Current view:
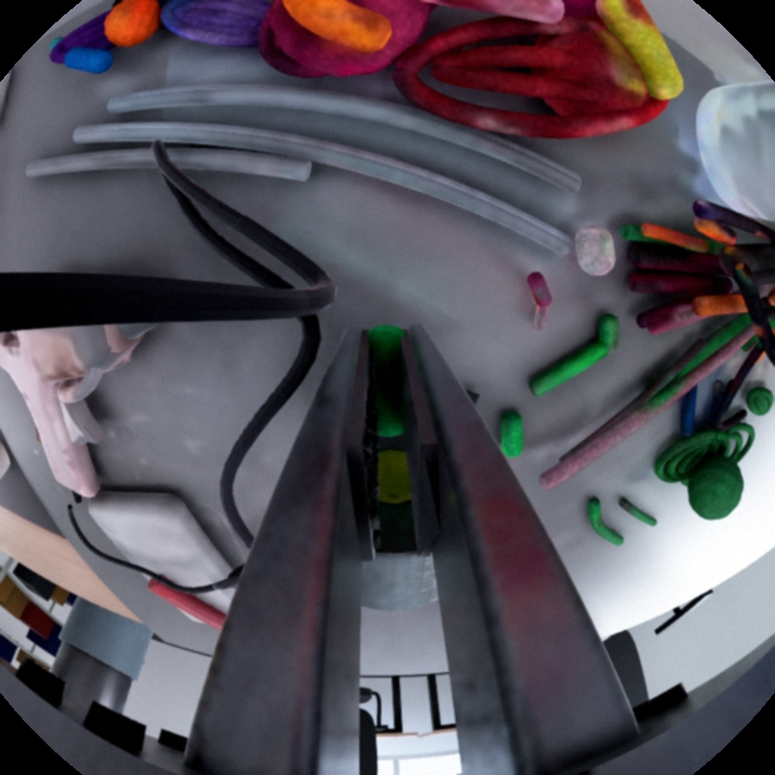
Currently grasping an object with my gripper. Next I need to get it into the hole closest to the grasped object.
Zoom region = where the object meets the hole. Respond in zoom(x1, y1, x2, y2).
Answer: zoom(280, 290, 570, 580)
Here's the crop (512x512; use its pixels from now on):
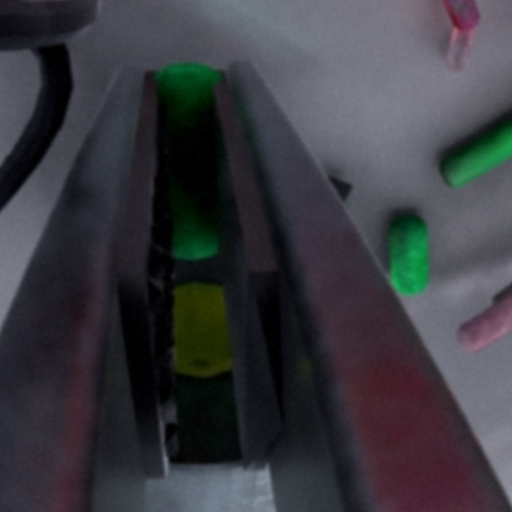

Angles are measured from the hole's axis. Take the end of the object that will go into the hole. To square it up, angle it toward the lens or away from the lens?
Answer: Away from the lens

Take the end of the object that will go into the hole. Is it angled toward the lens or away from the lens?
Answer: Toward the lens

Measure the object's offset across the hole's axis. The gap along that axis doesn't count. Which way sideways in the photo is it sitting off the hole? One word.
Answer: left

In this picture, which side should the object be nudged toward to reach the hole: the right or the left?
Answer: It should be nudged toward the right.

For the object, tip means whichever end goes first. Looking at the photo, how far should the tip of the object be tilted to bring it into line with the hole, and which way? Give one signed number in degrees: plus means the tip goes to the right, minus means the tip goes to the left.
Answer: -2°

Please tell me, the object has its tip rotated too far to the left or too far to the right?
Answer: Too far to the right.

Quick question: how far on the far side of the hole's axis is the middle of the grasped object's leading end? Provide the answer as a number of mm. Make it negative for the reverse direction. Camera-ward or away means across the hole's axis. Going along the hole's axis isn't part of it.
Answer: 10.2

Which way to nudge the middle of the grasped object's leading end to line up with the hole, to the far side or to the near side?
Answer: Near side
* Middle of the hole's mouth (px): (198, 325)
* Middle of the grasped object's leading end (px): (193, 249)
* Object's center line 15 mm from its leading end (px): (189, 159)
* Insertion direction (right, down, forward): [0.01, 0.88, 0.48]
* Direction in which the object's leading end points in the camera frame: [0.04, 0.91, 0.41]
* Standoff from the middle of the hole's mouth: 6.7 mm
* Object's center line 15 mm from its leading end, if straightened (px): (192, 163)
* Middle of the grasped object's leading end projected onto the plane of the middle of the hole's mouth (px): (194, 282)
